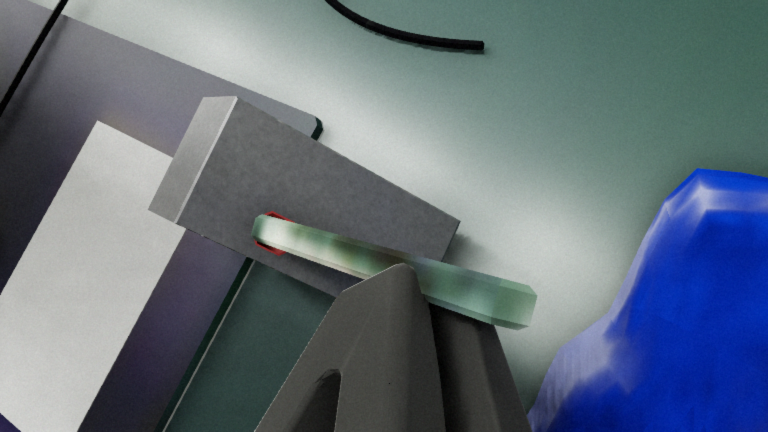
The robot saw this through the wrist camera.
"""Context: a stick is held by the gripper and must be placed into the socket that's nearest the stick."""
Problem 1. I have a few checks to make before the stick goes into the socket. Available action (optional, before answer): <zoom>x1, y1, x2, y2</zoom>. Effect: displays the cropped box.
<zoom>170, 150, 330, 310</zoom>
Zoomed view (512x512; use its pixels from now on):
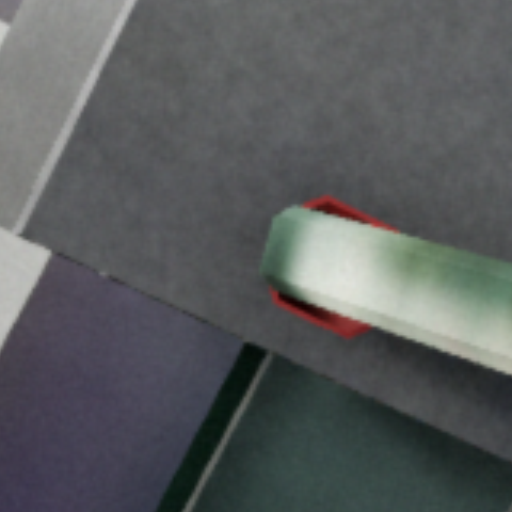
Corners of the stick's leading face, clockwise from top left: (278, 201), (360, 223), (337, 305), (255, 285)
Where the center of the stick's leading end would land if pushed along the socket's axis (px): (265, 237)
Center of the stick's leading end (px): (308, 253)
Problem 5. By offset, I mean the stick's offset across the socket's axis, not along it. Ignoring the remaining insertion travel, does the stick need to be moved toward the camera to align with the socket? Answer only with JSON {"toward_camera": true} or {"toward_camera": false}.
{"toward_camera": false}
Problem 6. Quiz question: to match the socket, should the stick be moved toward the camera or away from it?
Away from it
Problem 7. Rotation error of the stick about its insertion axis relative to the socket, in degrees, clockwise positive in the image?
-10.7
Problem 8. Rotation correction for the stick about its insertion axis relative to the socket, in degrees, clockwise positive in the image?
+10.7
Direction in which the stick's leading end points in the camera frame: [-0.46, -0.09, 0.88]
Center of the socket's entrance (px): (337, 267)
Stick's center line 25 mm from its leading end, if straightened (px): (473, 315)
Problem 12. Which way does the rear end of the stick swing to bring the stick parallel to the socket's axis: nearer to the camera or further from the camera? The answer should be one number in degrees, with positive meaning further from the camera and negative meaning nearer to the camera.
-0.2
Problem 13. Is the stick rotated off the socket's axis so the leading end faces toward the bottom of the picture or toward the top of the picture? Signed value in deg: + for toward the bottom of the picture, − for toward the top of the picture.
1.2
